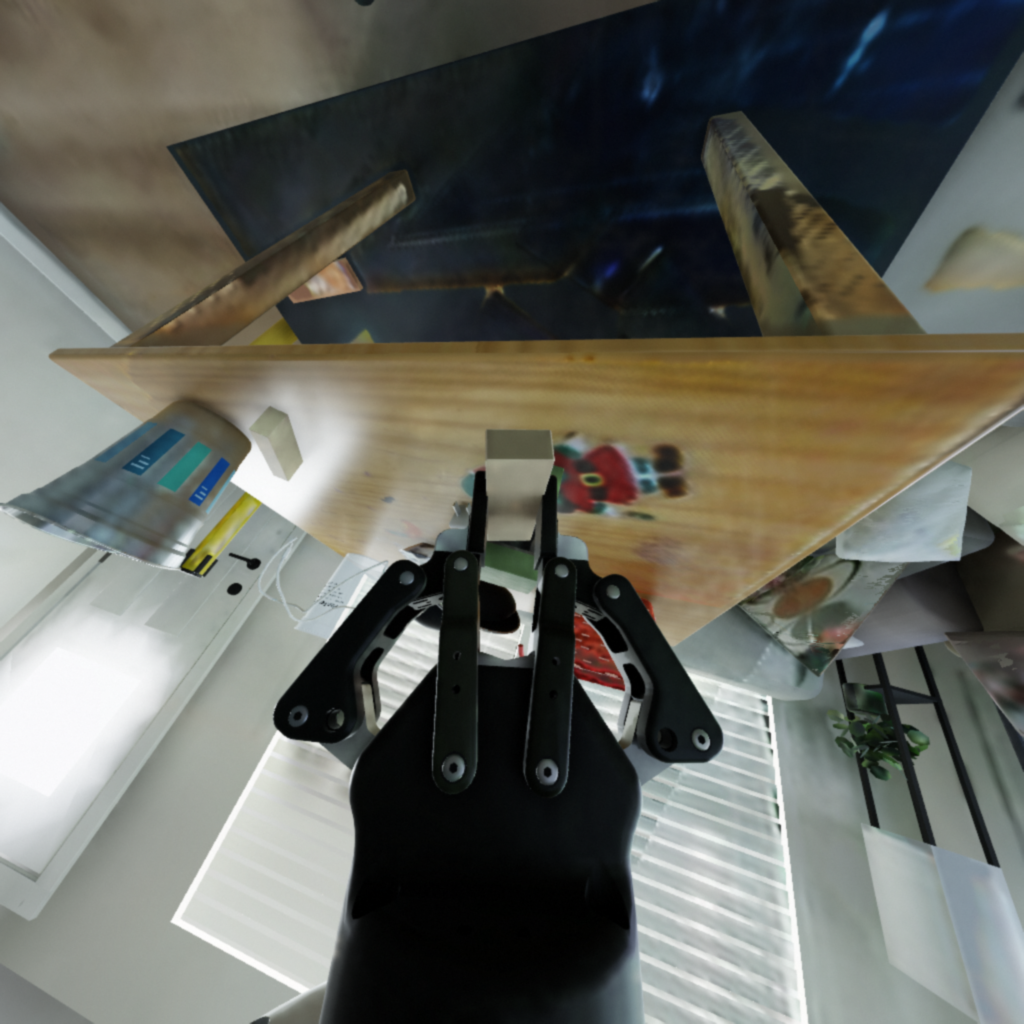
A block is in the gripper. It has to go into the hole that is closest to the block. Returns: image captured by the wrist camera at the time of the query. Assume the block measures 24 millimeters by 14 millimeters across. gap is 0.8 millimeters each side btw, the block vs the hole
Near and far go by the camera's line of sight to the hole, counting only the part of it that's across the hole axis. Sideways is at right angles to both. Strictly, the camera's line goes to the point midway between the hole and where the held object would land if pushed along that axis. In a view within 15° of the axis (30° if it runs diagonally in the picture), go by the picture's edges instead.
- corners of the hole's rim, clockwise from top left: (499, 516), (539, 529), (534, 552), (491, 539)
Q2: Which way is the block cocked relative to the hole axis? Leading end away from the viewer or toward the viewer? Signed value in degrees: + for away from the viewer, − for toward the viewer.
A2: +2
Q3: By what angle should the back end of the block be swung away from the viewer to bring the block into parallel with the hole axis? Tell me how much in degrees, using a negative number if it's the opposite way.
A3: +2
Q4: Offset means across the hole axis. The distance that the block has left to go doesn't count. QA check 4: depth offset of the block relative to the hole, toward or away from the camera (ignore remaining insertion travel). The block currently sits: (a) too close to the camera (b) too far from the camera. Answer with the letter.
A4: a
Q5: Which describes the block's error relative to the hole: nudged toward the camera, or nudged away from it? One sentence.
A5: It's nudged toward the camera.
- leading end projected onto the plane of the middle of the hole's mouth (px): (506, 535)
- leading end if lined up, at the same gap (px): (519, 527)
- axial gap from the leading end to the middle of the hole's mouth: 9.5 mm
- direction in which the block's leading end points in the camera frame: [-0.06, 0.45, 0.89]
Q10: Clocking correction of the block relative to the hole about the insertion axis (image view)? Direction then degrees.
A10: CW 17 deg
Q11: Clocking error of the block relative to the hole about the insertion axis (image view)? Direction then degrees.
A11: CCW 17 deg
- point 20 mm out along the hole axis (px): (523, 520)
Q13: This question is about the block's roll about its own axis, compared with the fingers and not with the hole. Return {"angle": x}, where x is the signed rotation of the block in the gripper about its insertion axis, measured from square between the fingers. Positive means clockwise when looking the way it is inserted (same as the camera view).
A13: {"angle": -5}
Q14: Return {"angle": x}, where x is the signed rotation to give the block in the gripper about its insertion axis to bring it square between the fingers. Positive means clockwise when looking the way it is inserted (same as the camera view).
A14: {"angle": 5}
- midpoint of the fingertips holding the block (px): (515, 483)
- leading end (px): (508, 529)
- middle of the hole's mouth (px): (516, 534)
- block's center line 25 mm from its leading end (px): (511, 509)
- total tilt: 6°
